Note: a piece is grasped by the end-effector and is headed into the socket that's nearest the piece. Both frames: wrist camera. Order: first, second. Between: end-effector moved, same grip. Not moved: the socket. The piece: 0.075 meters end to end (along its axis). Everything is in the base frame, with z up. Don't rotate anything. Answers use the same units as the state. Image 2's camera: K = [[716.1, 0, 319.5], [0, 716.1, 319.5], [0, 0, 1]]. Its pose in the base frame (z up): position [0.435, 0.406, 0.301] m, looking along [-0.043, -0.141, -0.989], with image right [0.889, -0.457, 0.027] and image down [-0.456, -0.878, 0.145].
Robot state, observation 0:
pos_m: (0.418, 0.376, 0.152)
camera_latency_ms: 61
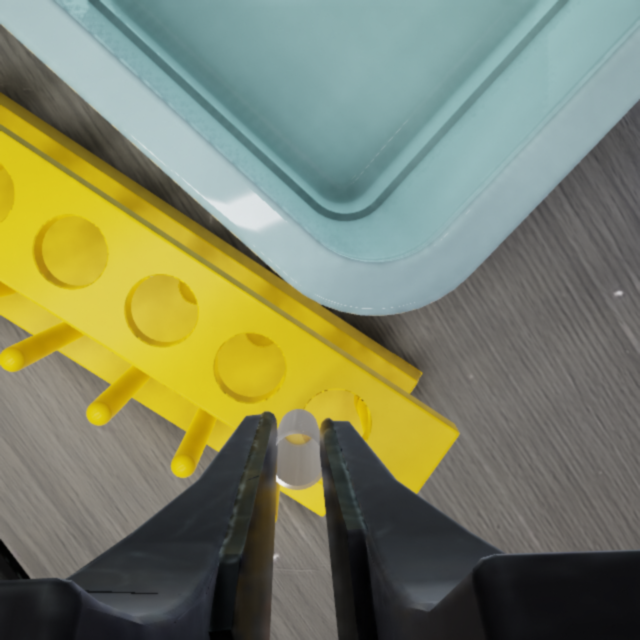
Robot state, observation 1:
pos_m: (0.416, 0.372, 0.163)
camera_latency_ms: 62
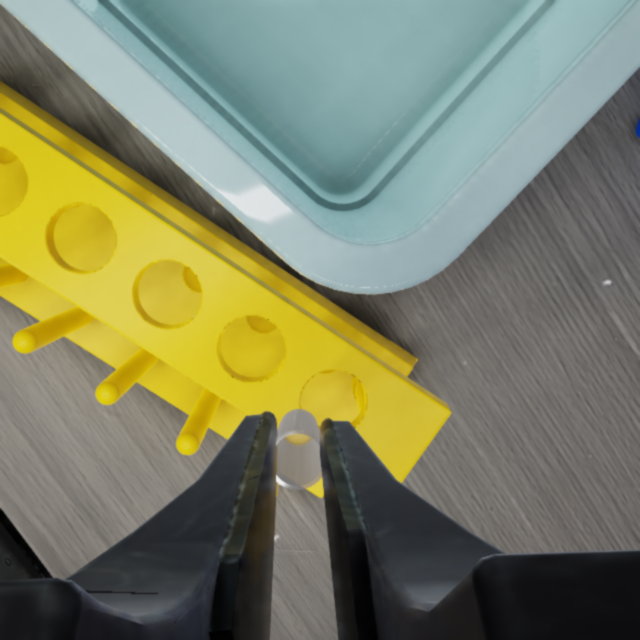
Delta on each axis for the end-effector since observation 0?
(-0.002, -0.004, 0.011)
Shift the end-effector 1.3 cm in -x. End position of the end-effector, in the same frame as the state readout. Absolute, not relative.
(0.403, 0.372, 0.163)
